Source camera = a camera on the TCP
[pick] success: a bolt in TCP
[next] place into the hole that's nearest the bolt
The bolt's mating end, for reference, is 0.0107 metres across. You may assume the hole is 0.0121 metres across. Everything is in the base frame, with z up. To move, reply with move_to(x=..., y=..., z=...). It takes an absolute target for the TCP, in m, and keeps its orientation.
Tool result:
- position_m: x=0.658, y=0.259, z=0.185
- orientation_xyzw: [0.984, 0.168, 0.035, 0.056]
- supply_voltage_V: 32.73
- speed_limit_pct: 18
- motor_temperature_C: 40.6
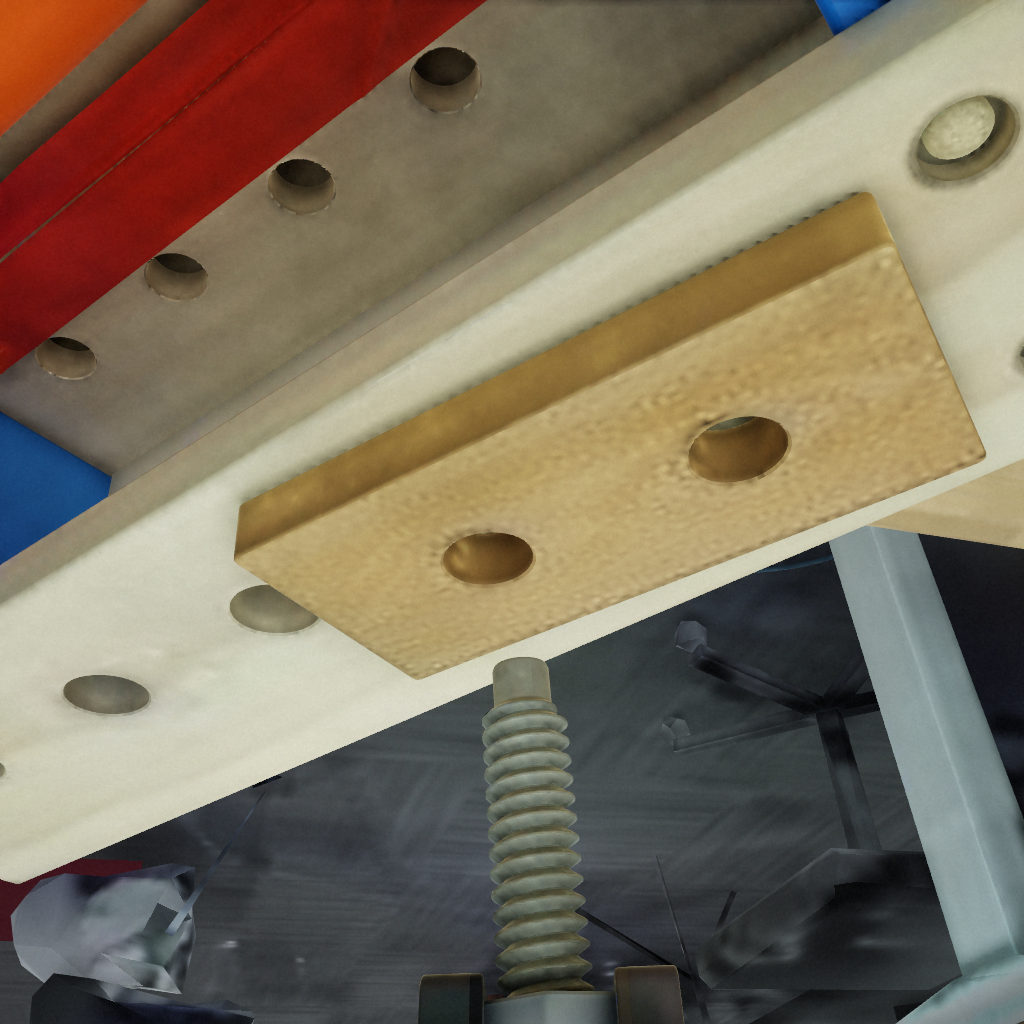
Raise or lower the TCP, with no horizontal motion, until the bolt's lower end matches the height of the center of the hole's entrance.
move_to(x=0.658, y=0.259, z=0.172)

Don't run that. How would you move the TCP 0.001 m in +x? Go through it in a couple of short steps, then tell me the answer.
Now at x=0.658, y=0.259, z=0.185
Move by x=0.001, y=0.000, z=0.000
x: 0.658 + 0.001 = 0.659
y: 0.259 + 0.000 = 0.259
z: 0.185 + 0.000 = 0.185
Answer: move_to(x=0.659, y=0.259, z=0.185)

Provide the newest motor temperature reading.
40.6 C
